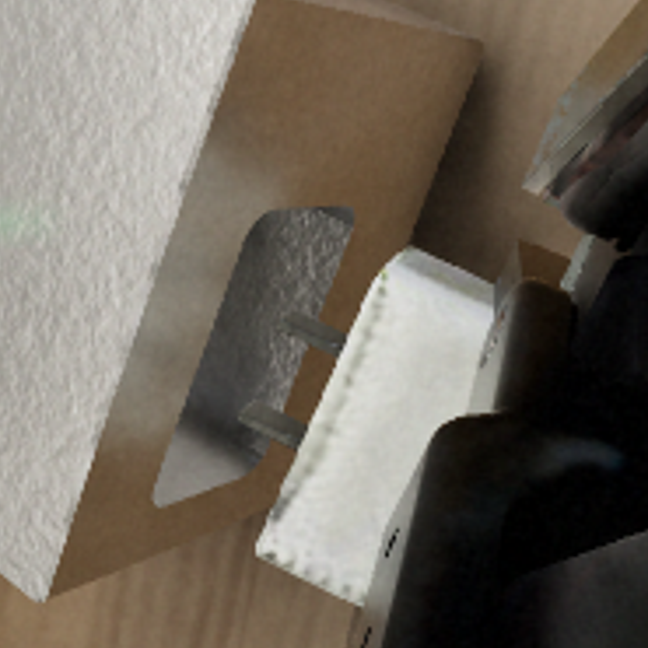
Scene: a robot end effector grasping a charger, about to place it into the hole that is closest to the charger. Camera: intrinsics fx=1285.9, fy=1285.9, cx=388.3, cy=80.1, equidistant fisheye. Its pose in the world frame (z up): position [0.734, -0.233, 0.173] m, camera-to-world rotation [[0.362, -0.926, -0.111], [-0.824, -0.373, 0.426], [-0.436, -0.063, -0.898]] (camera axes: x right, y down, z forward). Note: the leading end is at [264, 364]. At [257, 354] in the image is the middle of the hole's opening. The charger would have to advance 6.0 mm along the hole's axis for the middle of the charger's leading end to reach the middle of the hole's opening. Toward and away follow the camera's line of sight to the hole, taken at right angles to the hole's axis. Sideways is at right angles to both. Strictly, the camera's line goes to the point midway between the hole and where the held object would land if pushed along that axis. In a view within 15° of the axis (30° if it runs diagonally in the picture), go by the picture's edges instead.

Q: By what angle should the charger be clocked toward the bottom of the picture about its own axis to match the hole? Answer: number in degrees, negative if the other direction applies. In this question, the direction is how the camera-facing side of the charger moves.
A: 1.5

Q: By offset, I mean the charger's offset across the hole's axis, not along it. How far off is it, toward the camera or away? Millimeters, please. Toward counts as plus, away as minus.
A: +9.9 mm

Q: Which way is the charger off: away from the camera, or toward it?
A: toward

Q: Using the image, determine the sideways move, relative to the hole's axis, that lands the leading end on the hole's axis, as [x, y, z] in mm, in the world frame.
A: [-3.2, 0.0, -9.4]

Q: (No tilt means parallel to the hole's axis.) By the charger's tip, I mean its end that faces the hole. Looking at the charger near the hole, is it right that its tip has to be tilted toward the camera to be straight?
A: No

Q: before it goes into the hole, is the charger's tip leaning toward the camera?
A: yes

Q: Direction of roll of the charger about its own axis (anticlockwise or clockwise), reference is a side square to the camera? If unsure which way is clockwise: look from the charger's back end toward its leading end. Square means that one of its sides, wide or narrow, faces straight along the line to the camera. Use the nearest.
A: Anticlockwise

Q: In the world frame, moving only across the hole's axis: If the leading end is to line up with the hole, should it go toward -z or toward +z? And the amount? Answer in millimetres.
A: -z, 9.4 mm

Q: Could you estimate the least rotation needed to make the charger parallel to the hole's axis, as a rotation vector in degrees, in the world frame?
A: [-16, 0, 2]

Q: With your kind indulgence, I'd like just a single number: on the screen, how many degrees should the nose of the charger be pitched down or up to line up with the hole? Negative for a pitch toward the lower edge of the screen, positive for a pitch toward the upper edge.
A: +4.4°

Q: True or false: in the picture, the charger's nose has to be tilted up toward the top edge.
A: True

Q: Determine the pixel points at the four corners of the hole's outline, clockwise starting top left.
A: [255, 210], [363, 203], [259, 470], [144, 513]

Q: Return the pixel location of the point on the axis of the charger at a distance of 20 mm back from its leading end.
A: [417, 437]

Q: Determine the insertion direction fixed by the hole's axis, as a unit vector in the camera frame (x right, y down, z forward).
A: [-0.82, -0.37, 0.43]

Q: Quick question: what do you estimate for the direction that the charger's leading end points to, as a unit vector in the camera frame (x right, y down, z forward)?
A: [-0.90, -0.40, 0.16]

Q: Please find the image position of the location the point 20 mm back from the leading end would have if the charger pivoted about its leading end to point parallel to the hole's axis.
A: [404, 445]

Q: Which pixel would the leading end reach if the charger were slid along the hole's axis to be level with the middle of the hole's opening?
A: [225, 341]

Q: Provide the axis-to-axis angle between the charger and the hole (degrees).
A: 16.2°
